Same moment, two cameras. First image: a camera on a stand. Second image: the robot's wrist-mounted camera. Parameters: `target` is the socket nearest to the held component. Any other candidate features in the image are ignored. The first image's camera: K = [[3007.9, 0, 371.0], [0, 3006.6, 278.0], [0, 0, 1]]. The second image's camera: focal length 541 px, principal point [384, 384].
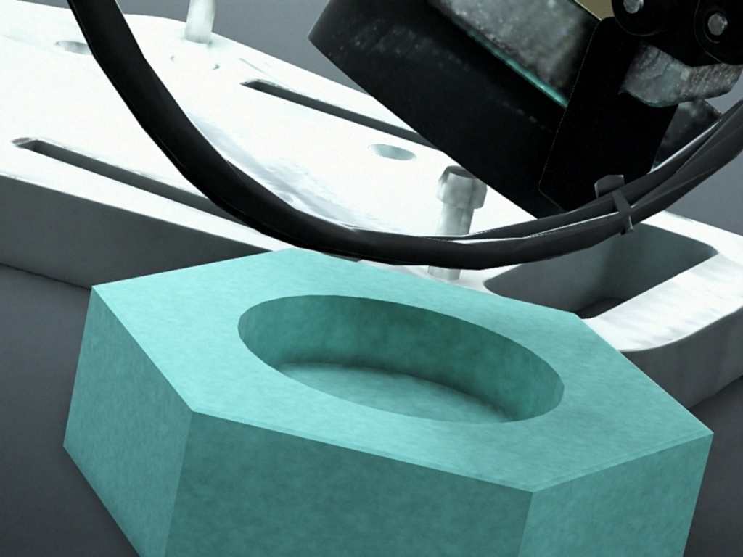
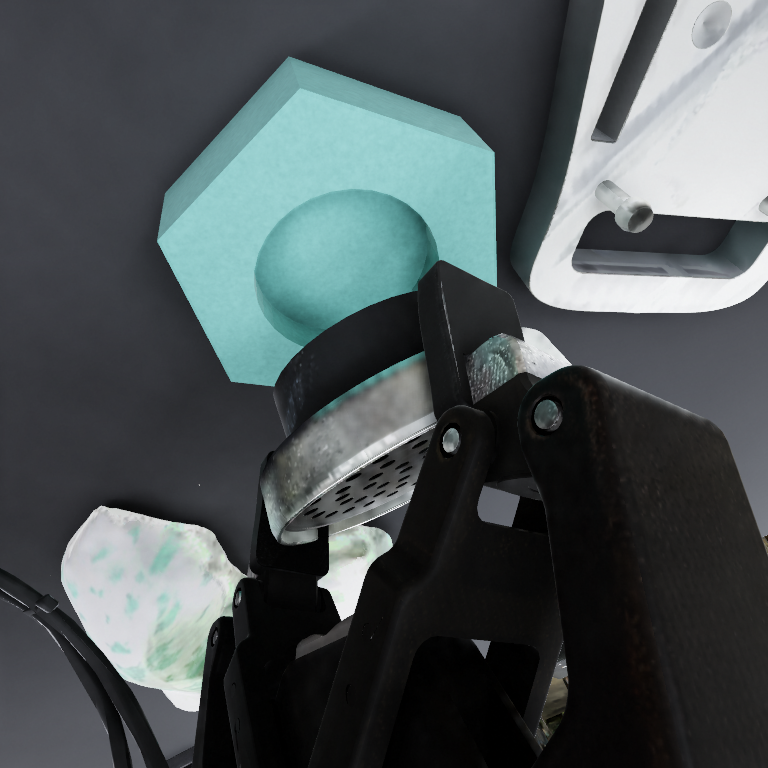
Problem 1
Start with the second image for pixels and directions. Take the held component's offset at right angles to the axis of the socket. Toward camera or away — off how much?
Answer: 3.2 mm toward the camera.

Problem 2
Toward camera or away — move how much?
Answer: 3.2 mm away from the camera.

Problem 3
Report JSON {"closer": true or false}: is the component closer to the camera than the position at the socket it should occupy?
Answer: {"closer": true}

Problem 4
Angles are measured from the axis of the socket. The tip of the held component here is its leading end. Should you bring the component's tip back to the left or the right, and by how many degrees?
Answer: The right, 11°

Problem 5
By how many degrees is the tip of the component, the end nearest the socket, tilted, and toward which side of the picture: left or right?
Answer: 11° to the left

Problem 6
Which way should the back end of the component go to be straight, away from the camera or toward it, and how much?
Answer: Toward the camera, 25 degrees.
